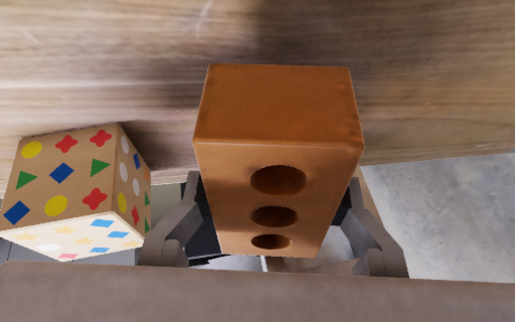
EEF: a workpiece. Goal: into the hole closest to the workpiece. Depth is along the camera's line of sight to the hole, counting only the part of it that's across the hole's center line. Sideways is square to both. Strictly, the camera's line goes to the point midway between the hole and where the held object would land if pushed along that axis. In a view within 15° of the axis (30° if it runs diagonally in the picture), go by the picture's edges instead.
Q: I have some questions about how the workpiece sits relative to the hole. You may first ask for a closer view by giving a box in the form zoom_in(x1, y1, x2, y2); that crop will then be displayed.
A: zoom_in(170, 0, 490, 320)
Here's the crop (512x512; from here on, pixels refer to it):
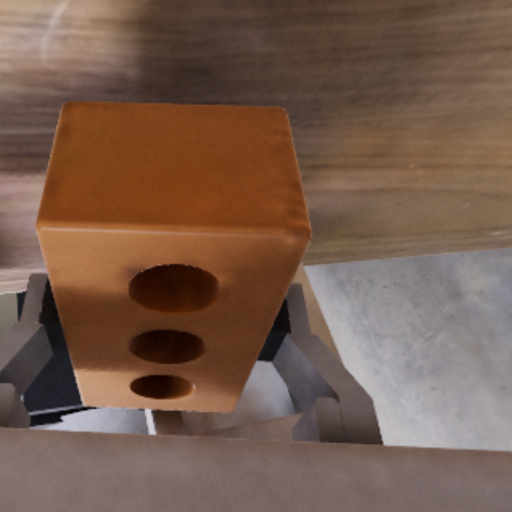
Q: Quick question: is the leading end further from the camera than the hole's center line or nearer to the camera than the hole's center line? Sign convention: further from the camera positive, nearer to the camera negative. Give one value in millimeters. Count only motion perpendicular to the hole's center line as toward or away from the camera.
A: -13.1
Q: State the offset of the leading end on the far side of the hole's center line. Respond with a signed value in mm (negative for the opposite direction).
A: -13.1
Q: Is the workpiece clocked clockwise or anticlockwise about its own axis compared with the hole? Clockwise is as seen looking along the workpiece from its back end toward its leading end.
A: Clockwise
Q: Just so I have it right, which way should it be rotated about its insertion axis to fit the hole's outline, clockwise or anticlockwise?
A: Anticlockwise
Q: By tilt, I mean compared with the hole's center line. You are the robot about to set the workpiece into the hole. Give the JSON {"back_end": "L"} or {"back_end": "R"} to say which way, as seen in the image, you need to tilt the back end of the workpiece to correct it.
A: {"back_end": "R"}
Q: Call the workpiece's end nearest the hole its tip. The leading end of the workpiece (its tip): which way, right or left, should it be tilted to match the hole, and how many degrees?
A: Left, 2°
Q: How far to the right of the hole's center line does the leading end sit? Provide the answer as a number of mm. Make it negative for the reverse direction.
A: -31.2
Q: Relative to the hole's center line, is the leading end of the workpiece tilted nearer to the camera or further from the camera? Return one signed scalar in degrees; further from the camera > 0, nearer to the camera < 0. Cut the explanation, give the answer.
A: -5
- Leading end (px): (159, 359)
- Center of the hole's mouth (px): (243, 368)
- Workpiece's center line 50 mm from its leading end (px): (164, 286)
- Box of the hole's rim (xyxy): [163, 310, 329, 435]
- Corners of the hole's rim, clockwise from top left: (163, 332), (292, 310), (329, 407), (186, 435)
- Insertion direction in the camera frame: [0.00, 0.52, 0.85]
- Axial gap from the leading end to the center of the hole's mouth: 13.9 mm
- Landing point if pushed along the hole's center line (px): (157, 371)
